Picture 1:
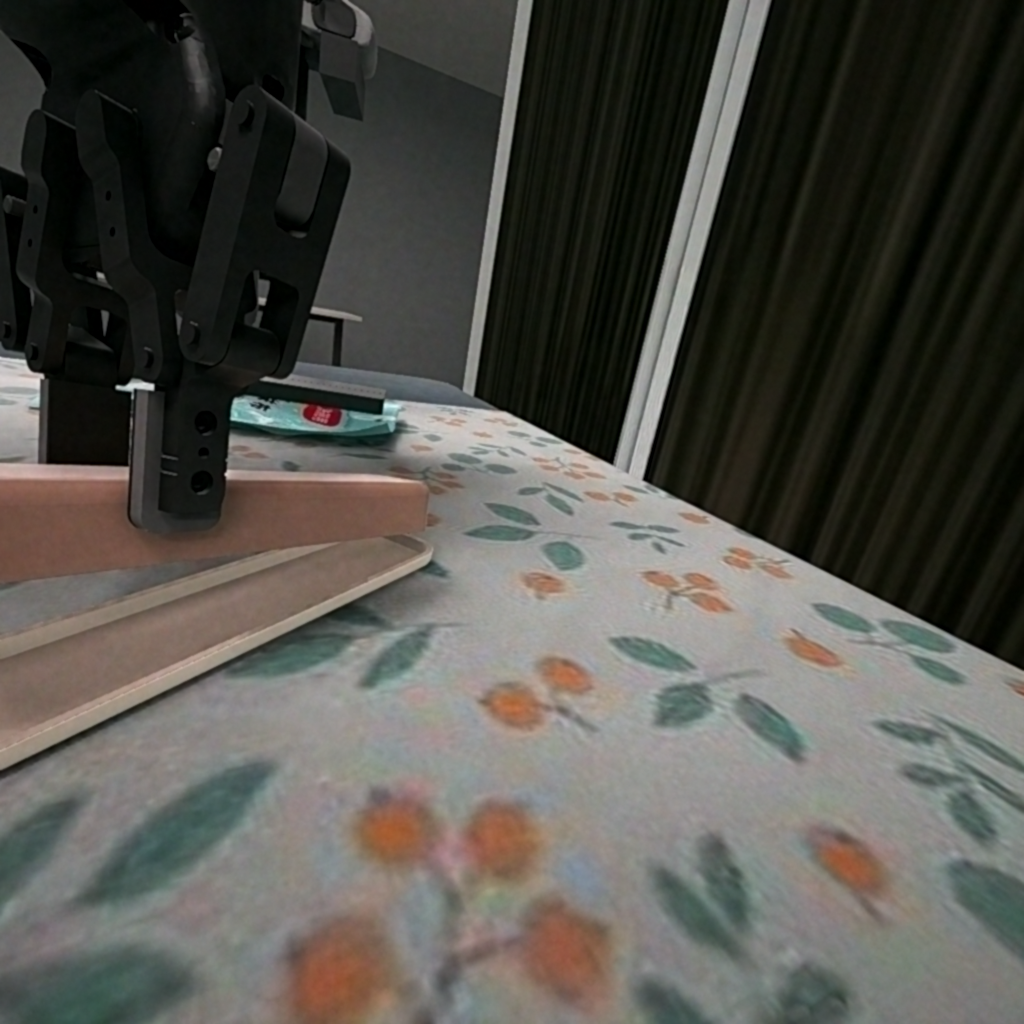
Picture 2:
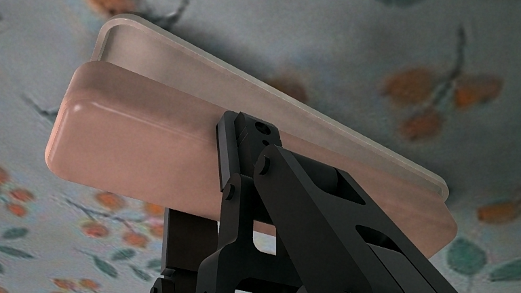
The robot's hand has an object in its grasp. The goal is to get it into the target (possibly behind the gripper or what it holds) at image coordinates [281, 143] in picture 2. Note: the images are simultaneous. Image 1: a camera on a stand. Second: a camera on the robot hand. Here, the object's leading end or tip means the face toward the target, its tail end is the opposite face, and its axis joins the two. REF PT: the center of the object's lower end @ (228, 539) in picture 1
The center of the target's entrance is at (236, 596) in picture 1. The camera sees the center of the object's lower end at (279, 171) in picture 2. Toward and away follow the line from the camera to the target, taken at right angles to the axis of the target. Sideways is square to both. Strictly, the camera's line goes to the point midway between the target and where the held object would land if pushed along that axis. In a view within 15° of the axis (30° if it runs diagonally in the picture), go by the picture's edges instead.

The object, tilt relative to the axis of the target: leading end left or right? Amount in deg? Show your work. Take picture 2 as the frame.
Leading end at (279, 171)
10 mm back along its center line: (282, 186)
If it were straight, that would be at (277, 187)
The difference has a component of 4.8 px right
At about 2.2 px/mm, that's 4.8 / 2.2 = 2.2 mm
Its tail end leans asin(2.2 / 10) = 13° that way, so its leading end points left
So: Left, 13°
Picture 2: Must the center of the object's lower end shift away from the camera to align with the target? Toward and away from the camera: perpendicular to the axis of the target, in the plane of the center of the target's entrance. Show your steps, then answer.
Picture 2: leading end at (279, 171), target at (281, 143)
Picture 1: leading end at (228, 539), target at (236, 596)
Let g be the gap along the axis, d the offset away from picture 2's camera, and s the offset to the right in picture 2
s ≈ 0.1 mm
In picture 2 it looks 13.5 mm out along the axis: 0.68 g + 0.73 d = 13.5
In picture 1 it looks 20.5 mm out along the axis: 0.87 g - 0.22 d + 0.44 s = 20.5
Solving: g = 22.8 mm, d = -2.8 mm
So: Yes
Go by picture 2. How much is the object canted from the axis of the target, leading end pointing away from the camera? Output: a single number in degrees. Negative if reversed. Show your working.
Leading end at (279, 171)
10 mm back along its center line: (282, 186)
If it were straight, that would be at (277, 187)
The difference has a component of 0.8 px towards the camera
At about 1.44 px/mm, that's 0.8 / 1.44 = 0.6 mm
Its tail end leans asin(0.6 / 10) = 3° that way, so its leading end points away from the camera
So: +3
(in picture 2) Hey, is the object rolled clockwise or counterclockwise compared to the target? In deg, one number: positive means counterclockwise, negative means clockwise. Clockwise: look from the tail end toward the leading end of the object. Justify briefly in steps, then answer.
Across its leading end, its midline runs from (65, 97) to (421, 220)
Matched to the target, that would run from (64, 100) to (423, 219)
So it's rolled about 1° clockwise
So: -1
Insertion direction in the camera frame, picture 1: [-0.17, 0.93, 0.32]
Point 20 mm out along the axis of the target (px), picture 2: (278, 171)
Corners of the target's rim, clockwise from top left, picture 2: (112, 14), (452, 192), (396, 230), (88, 86)
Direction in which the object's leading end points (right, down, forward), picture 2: [-0.12, -0.65, 0.75]
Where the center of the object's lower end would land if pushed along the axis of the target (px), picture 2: (282, 139)
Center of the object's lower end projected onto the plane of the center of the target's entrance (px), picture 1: (228, 595)
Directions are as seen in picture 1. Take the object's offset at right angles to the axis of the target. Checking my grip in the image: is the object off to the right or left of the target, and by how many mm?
Left, 2.4 mm
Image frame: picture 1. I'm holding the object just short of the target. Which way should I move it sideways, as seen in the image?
Right.
